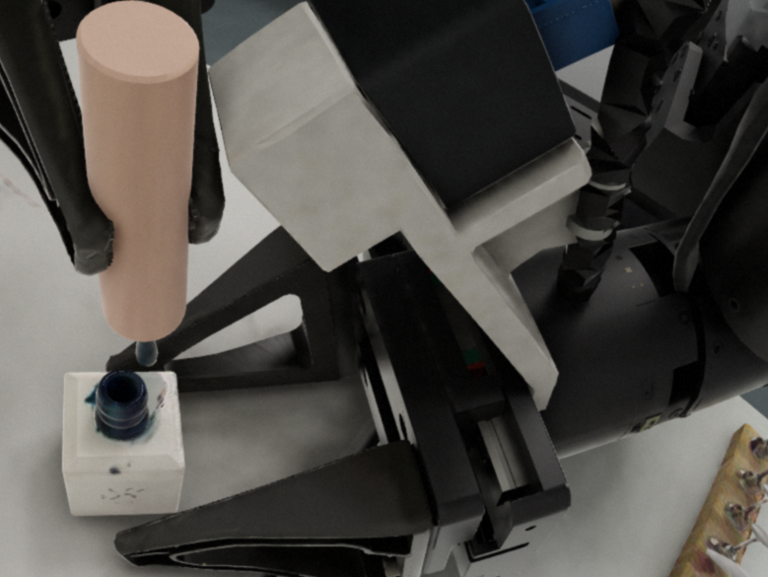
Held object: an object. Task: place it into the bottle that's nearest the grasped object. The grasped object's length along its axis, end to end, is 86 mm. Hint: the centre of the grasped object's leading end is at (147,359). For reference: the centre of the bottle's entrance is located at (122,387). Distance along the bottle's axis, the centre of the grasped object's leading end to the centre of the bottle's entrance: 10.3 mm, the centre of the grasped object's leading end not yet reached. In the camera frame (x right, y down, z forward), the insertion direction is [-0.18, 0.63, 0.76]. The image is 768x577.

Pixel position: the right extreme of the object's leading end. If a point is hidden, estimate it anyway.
(157,359)
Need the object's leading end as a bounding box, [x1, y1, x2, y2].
[137, 350, 157, 368]
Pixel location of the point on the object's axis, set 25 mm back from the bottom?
(144,304)
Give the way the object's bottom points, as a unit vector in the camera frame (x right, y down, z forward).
[-0.14, 0.44, 0.89]
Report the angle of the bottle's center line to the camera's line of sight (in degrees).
34
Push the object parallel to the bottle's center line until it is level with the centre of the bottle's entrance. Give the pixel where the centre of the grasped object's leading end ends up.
(145,385)
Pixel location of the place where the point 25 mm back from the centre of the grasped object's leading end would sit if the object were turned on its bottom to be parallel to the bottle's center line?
(152,280)
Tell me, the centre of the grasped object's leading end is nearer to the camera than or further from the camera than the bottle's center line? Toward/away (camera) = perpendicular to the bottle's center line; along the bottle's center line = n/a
further
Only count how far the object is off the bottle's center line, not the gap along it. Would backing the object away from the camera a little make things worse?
Yes
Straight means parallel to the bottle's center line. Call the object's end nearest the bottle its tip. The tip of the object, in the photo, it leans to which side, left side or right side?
right
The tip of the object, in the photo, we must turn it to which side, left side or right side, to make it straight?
left
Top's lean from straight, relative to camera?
13° toward the camera.
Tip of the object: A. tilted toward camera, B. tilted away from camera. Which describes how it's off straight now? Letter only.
B
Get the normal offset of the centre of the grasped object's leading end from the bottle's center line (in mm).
5.5
